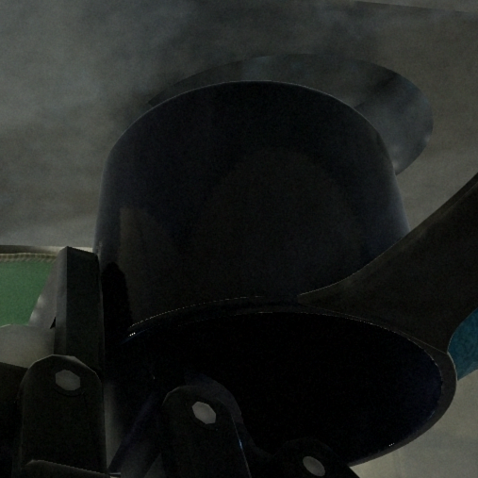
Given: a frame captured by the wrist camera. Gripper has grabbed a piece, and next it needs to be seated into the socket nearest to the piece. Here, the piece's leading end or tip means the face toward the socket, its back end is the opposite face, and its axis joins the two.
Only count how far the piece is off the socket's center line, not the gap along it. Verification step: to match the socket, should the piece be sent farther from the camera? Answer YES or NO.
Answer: YES
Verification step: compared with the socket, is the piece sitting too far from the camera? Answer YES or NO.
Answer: NO
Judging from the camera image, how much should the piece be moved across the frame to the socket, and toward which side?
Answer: 8.5 mm toward the right
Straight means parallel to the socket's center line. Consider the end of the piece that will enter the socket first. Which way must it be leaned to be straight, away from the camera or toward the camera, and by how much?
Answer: Toward the camera, 14°
